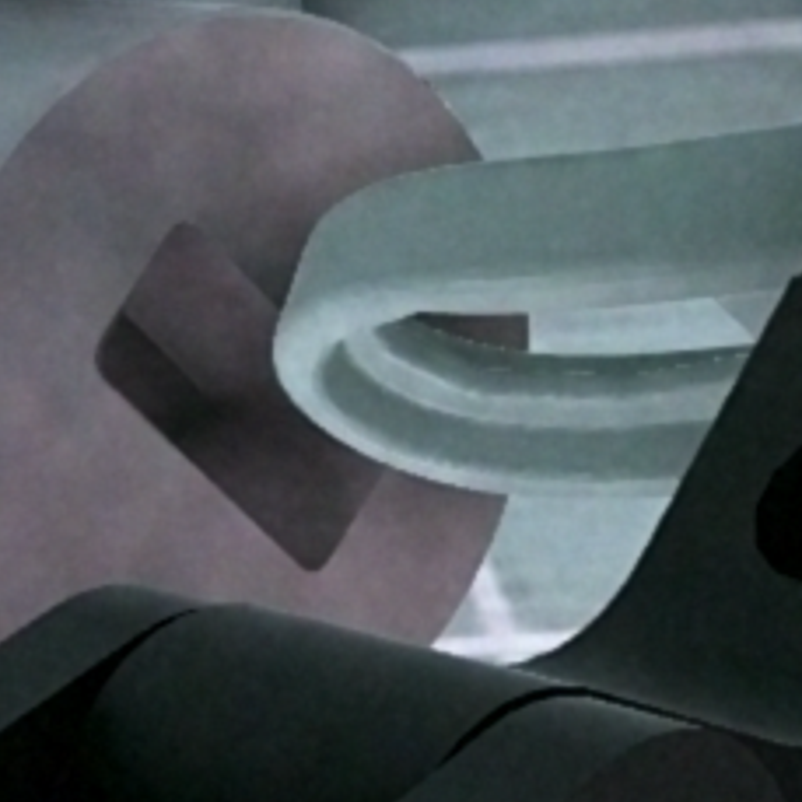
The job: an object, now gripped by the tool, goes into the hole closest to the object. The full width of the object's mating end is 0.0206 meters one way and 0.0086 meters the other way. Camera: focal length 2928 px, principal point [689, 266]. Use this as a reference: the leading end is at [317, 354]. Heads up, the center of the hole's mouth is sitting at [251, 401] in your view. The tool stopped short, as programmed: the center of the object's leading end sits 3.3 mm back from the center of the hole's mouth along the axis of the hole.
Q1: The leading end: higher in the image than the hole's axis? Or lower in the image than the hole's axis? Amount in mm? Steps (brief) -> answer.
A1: Leading end at [317, 354], hole at [251, 401]
Gap along the axis ≈ 3.3 mm
Pushed straight in, it lands at [279, 346]
Its miss has a component of 59.3 px up in the image
Scale that way ≈ 17.84 px/mm
Offset = 59.3 / 17.84 = 3.3 mm
So: higher, 3.3 mm
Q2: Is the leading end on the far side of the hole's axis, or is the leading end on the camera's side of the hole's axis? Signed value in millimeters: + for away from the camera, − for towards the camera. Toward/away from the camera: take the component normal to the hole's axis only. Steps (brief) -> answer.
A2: Leading end at [317, 354], hole at [251, 401]
Gap along the axis ≈ 3.3 mm
Pushed straight in, it lands at [279, 346]
Its miss has a component of 15.9 px away from the camera
Scale that way ≈ 13.79 px/mm
Offset = 15.9 / 13.79 = 1.2 mm
So: 1.2
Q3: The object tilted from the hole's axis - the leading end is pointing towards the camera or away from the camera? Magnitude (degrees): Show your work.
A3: If it were straight, the object would be seen about 41° from end-on
It's seen about 49° from end-on
Its back end leans 49 - 41 = 8° away from the camera, so its leading end points towards the camera
So: towards, 8°
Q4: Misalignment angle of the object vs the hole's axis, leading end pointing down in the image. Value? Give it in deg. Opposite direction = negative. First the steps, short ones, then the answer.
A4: Leading end at [317, 354]
20 mm back along its center line: [610, 325]
If it were straight, that would be at [570, 403]
The difference has a component of 85.9 px up in the image
At about 19.46 px/mm, that's 85.9 / 19.46 = 4.4 mm
Its back end leans asin(4.4 / 20) = 13° that way, so its leading end points down in the image
So: 13
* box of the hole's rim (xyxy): [81, 210, 404, 581]
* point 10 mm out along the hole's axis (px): [368, 427]
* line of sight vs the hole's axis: 40°
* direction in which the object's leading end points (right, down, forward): [-0.83, 0.09, 0.55]
